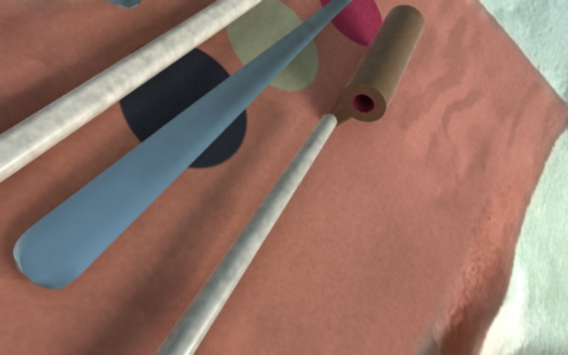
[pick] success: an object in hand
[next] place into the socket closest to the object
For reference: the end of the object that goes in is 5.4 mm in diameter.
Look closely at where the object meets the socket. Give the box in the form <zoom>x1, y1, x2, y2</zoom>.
<zoom>290, 80, 400, 190</zoom>
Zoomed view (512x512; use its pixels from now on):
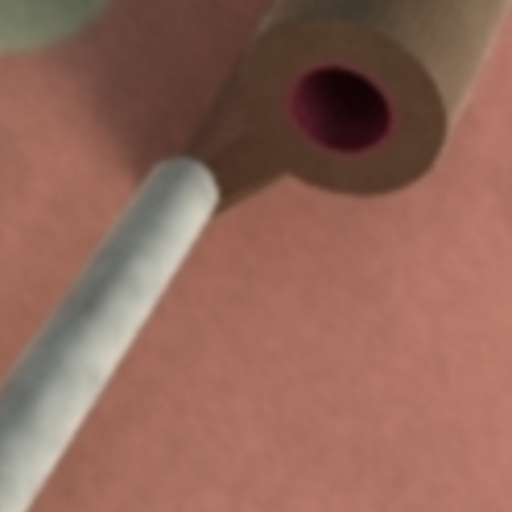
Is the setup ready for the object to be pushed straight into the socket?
Not yet. Tilt the object's tail end 3° right, pivoting on its leading end. Shift the object 6 mm right and 4 mm towards the camera. Then slide it straight in.
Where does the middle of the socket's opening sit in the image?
(340, 110)
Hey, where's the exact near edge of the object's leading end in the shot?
(201, 155)
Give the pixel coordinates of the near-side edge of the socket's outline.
(360, 74)
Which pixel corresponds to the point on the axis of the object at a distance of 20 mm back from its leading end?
(56, 379)
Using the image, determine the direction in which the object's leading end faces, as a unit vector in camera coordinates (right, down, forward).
[0.45, -0.66, 0.60]
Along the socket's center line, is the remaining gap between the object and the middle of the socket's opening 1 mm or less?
no
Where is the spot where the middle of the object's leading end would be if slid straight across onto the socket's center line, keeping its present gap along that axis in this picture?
(303, 181)
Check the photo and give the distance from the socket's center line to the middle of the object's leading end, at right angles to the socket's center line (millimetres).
8 mm
